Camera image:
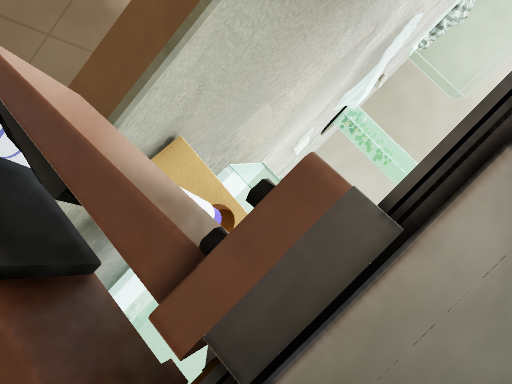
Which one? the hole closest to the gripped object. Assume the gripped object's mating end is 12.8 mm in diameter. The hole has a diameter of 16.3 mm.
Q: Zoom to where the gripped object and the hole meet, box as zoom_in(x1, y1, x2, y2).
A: zoom_in(170, 150, 270, 250)
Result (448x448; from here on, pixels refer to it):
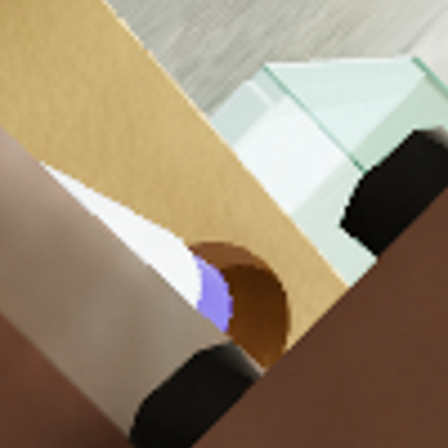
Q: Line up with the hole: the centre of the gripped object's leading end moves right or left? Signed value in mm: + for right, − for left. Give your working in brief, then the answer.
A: Leading end at (181, 314), hole at (211, 320)
Gap along the axis ≈ 9.3 mm
Pushed straight in, it lands at (191, 317)
Its miss has a component of 20.2 px left
Scale that way ≈ 9.67 px/mm
Offset = 20.2 / 9.67 = 2.1 mm
So: 2.1
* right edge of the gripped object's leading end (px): (232, 309)
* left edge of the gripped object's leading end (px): (130, 319)
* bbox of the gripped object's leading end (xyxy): [130, 259, 232, 370]
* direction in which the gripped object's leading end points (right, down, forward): [0.36, 0.29, 0.88]
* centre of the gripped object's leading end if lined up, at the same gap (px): (202, 318)
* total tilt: 25°
